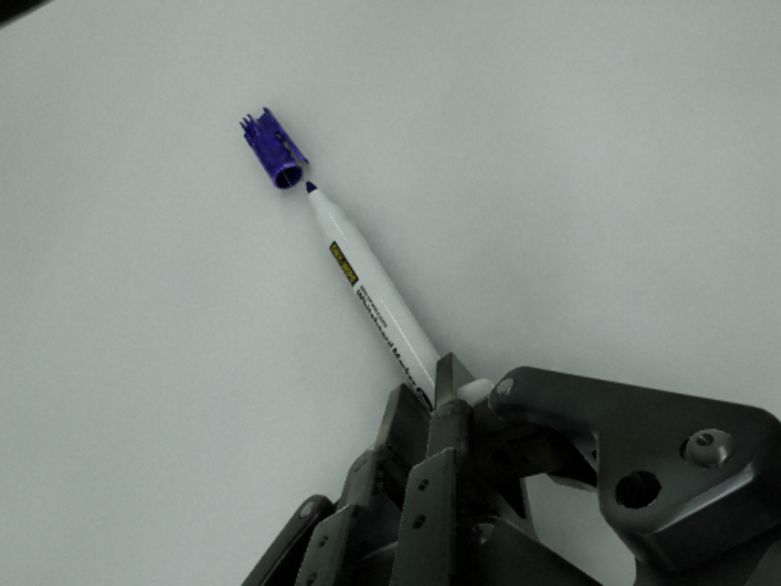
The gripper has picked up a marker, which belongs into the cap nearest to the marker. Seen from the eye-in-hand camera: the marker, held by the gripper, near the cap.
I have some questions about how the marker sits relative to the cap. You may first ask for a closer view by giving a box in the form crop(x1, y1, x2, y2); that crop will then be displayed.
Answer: crop(220, 100, 380, 260)
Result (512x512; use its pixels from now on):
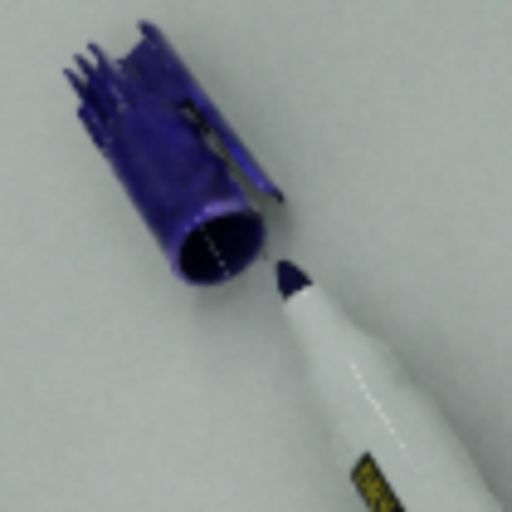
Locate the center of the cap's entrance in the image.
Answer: (219, 248)
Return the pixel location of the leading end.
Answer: (280, 262)
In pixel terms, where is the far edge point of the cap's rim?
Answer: (236, 272)
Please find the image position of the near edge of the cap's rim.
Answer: (202, 222)
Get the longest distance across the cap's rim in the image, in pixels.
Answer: 90
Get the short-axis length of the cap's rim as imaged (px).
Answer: 60
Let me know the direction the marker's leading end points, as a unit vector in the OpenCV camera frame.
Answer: [-0.52, -0.81, 0.26]
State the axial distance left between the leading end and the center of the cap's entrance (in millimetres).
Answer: 12.5
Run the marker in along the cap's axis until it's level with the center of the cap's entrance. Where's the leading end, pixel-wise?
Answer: (239, 200)
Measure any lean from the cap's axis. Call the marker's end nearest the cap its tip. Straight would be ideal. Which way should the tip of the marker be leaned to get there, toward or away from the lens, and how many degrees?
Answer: Away from the lens, 4°
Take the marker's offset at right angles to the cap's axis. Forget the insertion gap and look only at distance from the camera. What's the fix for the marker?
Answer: Move it away from the camera.
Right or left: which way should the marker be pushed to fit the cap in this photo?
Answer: It should be pushed to the left.
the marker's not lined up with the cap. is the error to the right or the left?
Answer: to the right
